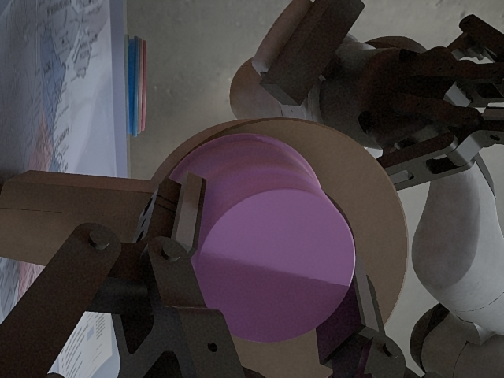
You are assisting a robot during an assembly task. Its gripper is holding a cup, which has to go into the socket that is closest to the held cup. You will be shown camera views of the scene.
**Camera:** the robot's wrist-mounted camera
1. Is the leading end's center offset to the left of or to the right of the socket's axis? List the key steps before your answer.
Leading end at (242, 216), socket at (280, 259)
Gap along the axis ≈ 7.6 mm
Pushed straight in, it lands at (238, 213)
Its miss has a component of 42.0 px to the left
Scale that way ≈ 2.32 px/mm
Offset = 42.0 / 2.32 = 18.1 mm
Final answer: left

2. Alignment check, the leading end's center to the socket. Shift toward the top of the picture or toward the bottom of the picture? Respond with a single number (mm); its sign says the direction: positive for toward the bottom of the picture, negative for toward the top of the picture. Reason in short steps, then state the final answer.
Leading end at (242, 216), socket at (280, 259)
Gap along the axis ≈ 7.6 mm
Pushed straight in, it lands at (238, 213)
Its miss has a component of 47.7 px toward the top of the picture
Scale that way ≈ 2.34 px/mm
Offset = 47.7 / 2.34 = 20.4 mm
Final answer: 20.4

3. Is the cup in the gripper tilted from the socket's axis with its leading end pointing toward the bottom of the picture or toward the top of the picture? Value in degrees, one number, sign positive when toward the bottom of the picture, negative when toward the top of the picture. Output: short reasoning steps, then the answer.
Leading end at (242, 216)
50 mm back along its center line: (274, 263)
If it were straight, that would be at (273, 242)
The difference has a component of 21.7 px toward the bottom of the picture
At about 3.11 px/mm, that's 21.7 / 3.11 = 7.0 mm
Its back end leans asin(7.0 / 50) = 8° that way, so its leading end points toward the top of the picture
Final answer: -8

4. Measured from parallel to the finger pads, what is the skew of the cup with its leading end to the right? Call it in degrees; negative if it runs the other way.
-1

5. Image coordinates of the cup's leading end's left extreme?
(156, 219)

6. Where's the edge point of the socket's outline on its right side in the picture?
(355, 255)

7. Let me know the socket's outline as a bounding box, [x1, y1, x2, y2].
[200, 179, 355, 337]

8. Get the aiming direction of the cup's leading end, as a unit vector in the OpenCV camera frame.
[-0.22, -0.25, 0.94]
